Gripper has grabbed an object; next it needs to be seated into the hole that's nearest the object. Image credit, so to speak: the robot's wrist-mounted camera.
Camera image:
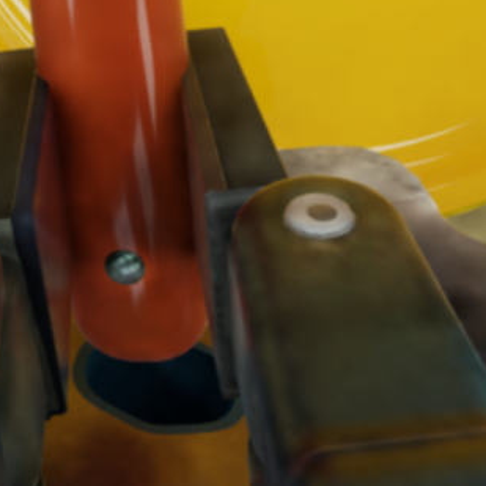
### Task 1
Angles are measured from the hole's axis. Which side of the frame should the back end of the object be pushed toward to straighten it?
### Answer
Right
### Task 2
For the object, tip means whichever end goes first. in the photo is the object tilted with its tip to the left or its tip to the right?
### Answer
right
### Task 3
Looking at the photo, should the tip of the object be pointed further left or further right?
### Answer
It should be pointed further left.
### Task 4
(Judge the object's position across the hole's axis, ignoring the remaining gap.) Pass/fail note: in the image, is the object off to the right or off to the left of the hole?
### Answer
Off to the left
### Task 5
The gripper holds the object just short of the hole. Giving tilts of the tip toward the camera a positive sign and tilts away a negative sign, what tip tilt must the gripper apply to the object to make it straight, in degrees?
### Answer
+4°
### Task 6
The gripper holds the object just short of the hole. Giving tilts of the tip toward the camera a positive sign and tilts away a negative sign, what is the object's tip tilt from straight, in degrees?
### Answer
-4°
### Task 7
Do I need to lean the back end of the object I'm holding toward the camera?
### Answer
No.
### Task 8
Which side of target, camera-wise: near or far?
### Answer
Near.
